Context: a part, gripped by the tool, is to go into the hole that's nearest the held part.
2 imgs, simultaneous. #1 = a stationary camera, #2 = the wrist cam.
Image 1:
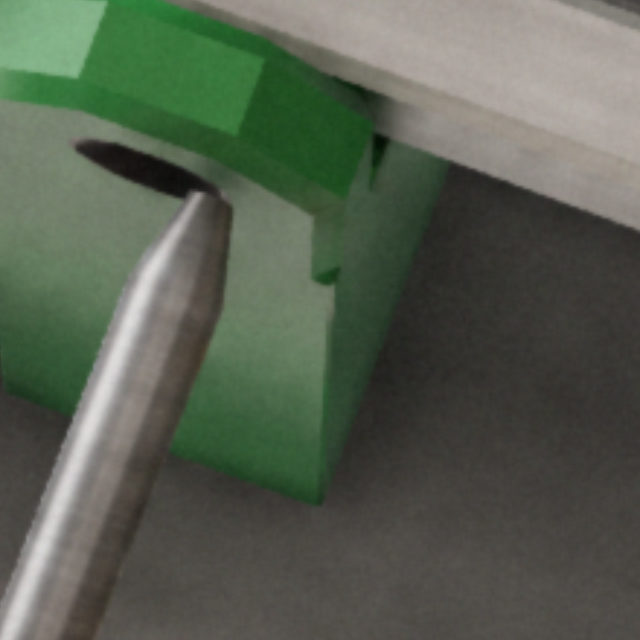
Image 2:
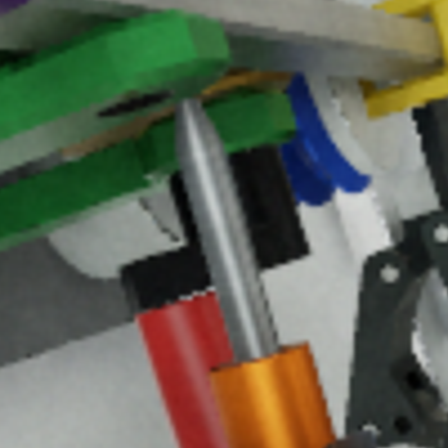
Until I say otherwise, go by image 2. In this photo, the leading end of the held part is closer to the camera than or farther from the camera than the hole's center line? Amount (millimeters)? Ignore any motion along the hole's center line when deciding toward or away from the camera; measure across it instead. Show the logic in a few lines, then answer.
Image 2: leading end at [186, 101], hole at [135, 104]
Image 1: leading end at [212, 199], hole at [150, 171]
Let g be the gap along the axis, d the offset away from image 2's camera, and s the offset to the right in image 2
s ≈ 6.1 mm
In image 2 it looks 1.5 mm out along the axis: 0.99 g + 0.16 d = 1.5
In image 1 it looks 4.1 mm across the axis (right is positive): 0.93 d + 0.37 s = 4.1
Solving: g = 1.2 mm, d = 2.0 mm
=> 2.0 mm farther
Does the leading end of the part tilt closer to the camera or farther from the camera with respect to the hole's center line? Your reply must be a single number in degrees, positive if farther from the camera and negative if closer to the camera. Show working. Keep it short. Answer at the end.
If it were straight, the part would be seen about 81° from end-on
It's seen about 82° from end-on
Its rear end leans 82 - 81 = 1° farther from the camera, so its leading end points closer to the camera
=> -1
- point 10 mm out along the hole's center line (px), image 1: [90, 323]
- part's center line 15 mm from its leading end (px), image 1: [122, 431]
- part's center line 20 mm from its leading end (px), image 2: [230, 255]
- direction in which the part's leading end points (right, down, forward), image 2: [-0.27, -0.96, -0.01]
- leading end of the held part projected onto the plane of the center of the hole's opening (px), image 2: [183, 92]
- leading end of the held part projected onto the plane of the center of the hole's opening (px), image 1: [219, 181]
